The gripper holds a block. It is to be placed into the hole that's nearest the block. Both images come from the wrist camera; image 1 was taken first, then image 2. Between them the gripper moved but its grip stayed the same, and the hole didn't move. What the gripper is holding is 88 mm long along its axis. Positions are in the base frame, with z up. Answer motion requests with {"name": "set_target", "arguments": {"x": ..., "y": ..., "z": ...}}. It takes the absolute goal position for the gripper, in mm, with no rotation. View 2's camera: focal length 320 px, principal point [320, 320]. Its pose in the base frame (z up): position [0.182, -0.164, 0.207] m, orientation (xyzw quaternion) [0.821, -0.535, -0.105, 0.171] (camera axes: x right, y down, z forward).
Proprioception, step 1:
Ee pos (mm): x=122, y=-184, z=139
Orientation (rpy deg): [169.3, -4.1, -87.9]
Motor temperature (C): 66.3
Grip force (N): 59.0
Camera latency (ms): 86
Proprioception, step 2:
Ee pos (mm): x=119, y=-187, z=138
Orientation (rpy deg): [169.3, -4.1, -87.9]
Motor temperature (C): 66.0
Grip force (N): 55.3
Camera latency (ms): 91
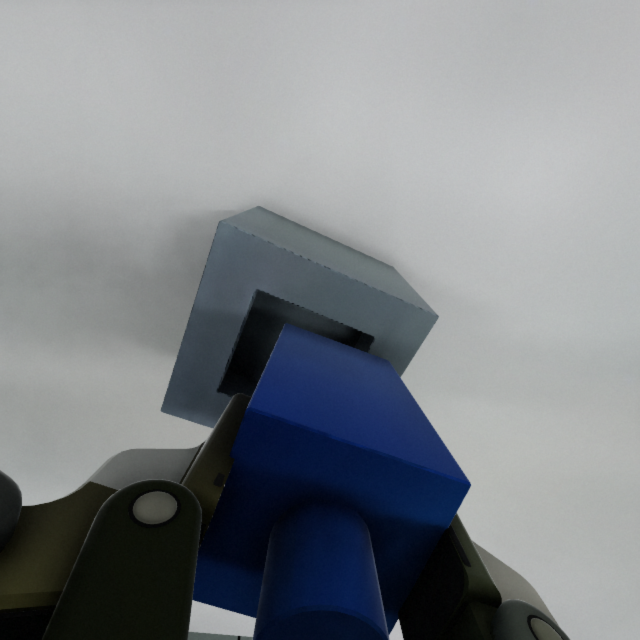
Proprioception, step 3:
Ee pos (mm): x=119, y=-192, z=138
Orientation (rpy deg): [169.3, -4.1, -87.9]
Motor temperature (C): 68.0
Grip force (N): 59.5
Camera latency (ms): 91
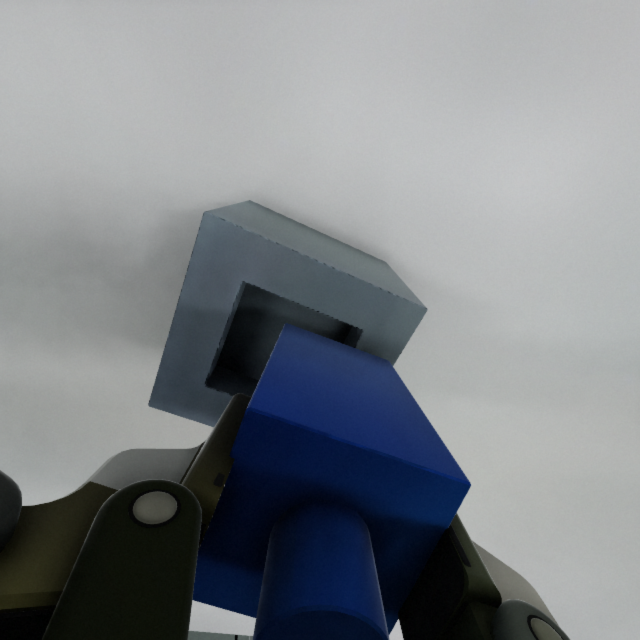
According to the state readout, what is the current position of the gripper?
x=119, y=-192, z=138

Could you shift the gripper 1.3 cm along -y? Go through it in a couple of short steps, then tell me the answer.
Now at x=119, y=-192, z=138
Move by x=0, y=-13, z=0
x: 119 + 0 = 119
y: -192 - 13 = -205
z: 138 + 0 = 138
Answer: {"name": "set_target", "arguments": {"x": 119, "y": -205, "z": 138}}

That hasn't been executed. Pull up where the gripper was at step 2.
x=119, y=-187, z=138

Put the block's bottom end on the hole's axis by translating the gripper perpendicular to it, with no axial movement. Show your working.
Now at x=119, y=-192, z=138
Move by x=3, y=18, z=0
x: 119 + 3 = 122
y: -192 + 18 = -174
z: 138 + 0 = 138
Answer: {"name": "set_target", "arguments": {"x": 122, "y": -174, "z": 138}}
